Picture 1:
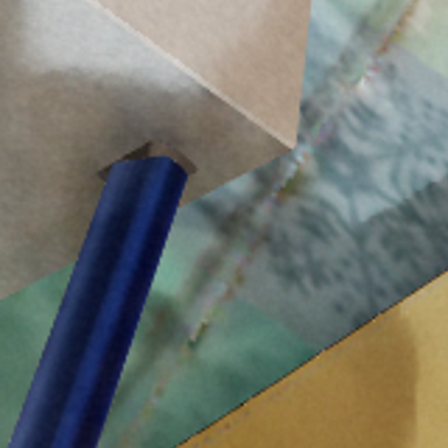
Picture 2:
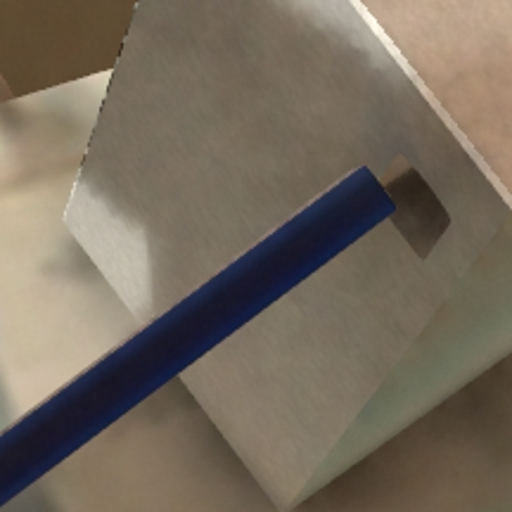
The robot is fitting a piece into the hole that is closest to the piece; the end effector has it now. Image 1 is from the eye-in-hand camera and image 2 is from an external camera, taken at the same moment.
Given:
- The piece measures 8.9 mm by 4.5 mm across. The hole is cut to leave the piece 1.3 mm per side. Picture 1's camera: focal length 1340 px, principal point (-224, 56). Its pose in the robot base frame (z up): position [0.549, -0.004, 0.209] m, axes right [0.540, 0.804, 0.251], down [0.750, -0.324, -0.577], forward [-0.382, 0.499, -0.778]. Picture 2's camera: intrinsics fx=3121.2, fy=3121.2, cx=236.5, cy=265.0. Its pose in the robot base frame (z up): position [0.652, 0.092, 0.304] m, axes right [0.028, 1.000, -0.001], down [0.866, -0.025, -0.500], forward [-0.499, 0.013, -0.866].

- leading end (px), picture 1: (151, 168)
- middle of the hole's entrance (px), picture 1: (147, 171)
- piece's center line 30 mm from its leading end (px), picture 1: (69, 399)
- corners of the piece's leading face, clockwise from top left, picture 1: (110, 161), (168, 153), (193, 175), (134, 182)
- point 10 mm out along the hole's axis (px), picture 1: (134, 236)
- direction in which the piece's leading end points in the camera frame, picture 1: [0.42, -0.79, 0.44]
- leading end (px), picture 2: (375, 188)
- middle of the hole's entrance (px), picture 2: (411, 206)
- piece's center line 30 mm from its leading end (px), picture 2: (75, 413)
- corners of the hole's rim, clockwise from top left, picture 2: (400, 148), (454, 218), (422, 262), (371, 195)
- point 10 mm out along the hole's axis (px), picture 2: (316, 272)
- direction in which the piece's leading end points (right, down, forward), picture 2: [0.80, -0.60, 0.09]
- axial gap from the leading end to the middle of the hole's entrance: 3.1 mm
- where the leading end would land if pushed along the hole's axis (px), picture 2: (404, 168)
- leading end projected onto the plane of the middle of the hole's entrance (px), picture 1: (155, 148)

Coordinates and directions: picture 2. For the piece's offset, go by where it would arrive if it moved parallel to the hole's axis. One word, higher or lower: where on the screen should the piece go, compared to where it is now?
lower

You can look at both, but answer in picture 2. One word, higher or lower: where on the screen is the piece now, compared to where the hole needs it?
higher

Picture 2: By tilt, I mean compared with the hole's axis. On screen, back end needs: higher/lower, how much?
Higher, 2°

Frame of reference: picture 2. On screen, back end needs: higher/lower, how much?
Higher, 2°

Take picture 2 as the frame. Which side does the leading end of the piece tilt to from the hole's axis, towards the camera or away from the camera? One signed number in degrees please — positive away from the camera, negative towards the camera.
-13

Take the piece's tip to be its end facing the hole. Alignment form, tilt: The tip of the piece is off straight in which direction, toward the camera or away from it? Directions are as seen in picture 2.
The tip is off straight by 13° toward the camera.

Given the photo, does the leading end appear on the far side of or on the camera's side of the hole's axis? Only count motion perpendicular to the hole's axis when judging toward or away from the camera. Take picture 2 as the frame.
camera's side

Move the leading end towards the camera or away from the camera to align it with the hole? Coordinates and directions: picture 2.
away

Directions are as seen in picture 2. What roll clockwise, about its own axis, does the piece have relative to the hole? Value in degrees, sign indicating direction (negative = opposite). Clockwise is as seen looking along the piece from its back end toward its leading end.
11

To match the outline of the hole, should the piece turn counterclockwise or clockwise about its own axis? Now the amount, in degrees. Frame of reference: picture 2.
counterclockwise, 11 degrees

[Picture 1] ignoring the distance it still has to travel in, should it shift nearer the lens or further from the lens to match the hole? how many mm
further from the lens, 4.5 mm

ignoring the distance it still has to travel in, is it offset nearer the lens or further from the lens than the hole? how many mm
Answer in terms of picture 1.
nearer the lens, 4.5 mm
